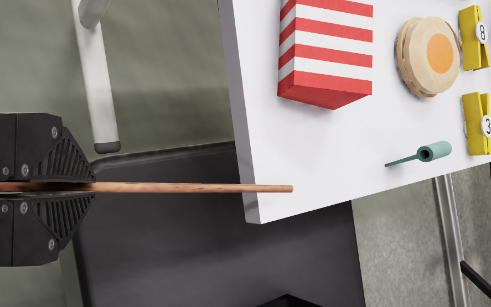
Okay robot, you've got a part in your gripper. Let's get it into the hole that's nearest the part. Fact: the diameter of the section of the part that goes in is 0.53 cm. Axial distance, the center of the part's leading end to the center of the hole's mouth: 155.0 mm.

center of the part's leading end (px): x=292, y=188
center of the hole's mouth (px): x=424, y=154
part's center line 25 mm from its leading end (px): x=257, y=188
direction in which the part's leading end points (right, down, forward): [0.96, 0.02, 0.27]
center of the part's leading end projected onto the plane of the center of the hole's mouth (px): x=418, y=151
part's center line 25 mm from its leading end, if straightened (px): x=263, y=197

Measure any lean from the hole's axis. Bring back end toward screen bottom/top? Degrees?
Toward screen bottom, 15.3°

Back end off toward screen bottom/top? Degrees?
Toward screen top, 15.3°

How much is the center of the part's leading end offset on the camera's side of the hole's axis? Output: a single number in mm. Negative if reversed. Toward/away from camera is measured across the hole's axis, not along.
-4.3

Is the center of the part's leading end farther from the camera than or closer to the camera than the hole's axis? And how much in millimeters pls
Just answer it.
4.3 mm farther

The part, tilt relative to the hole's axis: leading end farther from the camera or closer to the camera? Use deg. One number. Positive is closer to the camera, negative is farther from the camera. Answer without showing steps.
+11.8

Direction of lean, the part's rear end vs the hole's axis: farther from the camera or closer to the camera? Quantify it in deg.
11.8° farther

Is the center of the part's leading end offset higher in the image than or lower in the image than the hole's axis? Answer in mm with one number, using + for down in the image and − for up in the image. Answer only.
-4.1
